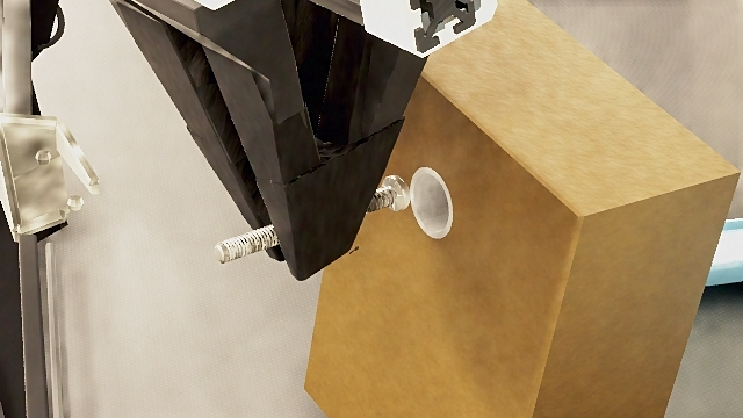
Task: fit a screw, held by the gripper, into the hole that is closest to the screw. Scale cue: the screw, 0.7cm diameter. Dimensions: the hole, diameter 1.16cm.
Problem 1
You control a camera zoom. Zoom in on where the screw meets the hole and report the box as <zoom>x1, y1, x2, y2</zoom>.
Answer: <zoom>330, 120, 490, 280</zoom>
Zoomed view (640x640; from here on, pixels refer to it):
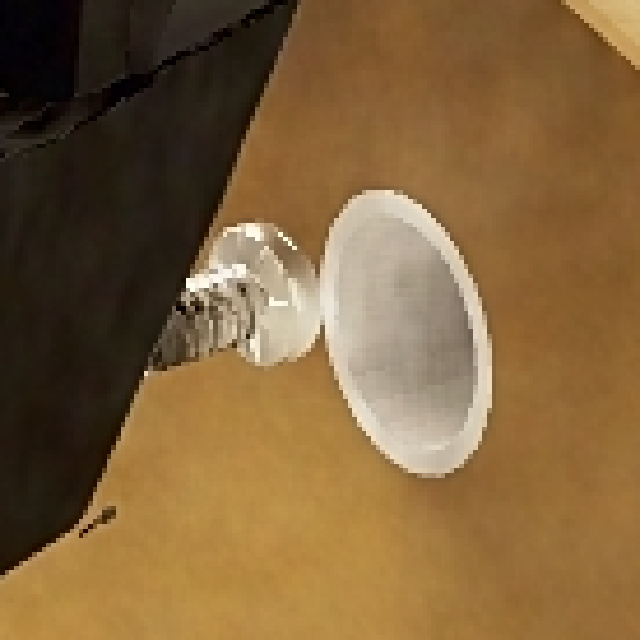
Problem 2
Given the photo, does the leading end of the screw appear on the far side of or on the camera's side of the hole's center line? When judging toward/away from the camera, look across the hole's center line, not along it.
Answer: far side
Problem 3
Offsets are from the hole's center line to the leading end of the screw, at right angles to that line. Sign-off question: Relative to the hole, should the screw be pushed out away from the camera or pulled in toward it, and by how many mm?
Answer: In toward the camera, 4 mm
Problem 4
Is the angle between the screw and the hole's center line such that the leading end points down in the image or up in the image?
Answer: up
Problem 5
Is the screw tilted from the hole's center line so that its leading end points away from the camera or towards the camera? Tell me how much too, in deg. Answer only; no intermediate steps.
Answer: 2° away
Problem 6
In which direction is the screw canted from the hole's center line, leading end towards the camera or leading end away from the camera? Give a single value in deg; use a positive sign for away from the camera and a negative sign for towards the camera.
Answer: 2
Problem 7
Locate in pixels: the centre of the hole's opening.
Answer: (404, 333)
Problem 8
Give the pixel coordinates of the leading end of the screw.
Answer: (293, 283)
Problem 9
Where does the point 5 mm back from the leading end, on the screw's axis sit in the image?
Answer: (211, 311)
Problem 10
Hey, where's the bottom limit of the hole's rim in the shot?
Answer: (435, 450)
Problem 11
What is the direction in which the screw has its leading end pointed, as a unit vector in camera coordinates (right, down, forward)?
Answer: [0.79, -0.27, 0.54]
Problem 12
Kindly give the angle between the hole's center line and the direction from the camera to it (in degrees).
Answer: 57
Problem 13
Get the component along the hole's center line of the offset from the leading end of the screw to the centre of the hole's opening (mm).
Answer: 3
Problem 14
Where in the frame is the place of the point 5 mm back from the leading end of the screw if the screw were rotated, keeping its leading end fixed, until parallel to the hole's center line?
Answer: (207, 305)
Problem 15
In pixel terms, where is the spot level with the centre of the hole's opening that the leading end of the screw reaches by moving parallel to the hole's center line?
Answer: (337, 272)
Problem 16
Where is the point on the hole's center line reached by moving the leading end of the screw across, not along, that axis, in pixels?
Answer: (361, 344)
